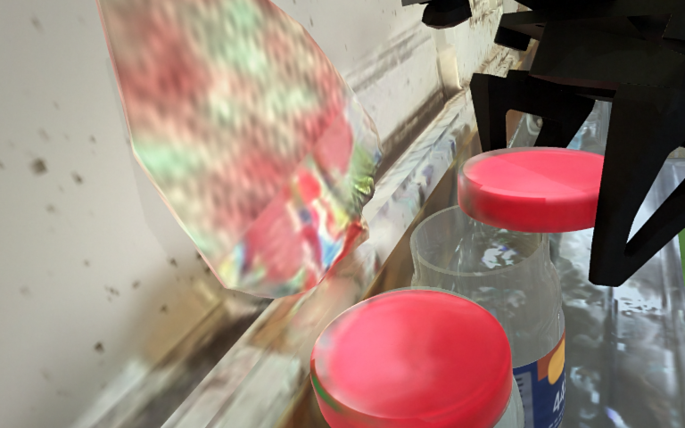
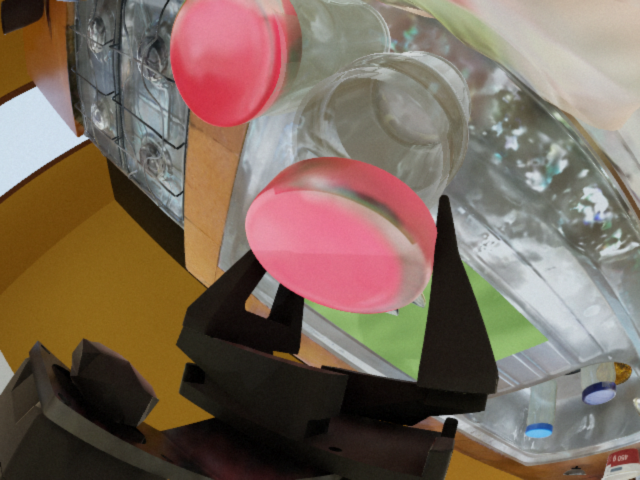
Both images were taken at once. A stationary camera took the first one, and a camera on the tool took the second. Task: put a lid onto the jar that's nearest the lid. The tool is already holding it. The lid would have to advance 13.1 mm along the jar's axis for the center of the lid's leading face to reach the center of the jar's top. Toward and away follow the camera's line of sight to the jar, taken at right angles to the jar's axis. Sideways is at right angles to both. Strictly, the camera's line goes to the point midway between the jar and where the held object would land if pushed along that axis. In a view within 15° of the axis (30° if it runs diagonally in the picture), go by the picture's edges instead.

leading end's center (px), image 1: (534, 200)
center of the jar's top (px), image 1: (475, 234)
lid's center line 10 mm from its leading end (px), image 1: (535, 179)
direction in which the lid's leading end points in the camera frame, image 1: [0.12, 0.92, 0.38]
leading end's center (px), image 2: (345, 233)
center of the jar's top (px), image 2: (363, 156)
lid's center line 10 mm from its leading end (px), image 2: (336, 251)
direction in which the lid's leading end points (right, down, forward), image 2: [0.38, -0.69, 0.62]
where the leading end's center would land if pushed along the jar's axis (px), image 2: (357, 216)
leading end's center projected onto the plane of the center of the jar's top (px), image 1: (535, 224)

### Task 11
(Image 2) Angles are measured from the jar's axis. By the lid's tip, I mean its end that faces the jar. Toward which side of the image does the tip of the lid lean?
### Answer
Left

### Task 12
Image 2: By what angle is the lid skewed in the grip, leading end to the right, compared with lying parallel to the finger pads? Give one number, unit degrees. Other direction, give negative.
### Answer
0

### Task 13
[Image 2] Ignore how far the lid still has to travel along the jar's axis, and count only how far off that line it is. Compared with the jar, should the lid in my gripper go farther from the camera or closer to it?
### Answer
It should go closer to the camera.

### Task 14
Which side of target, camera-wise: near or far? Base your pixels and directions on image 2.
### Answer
Far.

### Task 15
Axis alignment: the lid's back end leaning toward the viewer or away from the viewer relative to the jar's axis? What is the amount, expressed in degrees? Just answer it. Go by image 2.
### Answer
3° away

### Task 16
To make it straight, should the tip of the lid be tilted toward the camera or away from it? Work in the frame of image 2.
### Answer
The tip should be tilted 3° away from the camera.

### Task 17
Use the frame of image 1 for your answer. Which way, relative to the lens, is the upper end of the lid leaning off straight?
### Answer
Away from the lens

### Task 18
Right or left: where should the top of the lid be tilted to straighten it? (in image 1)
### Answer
left
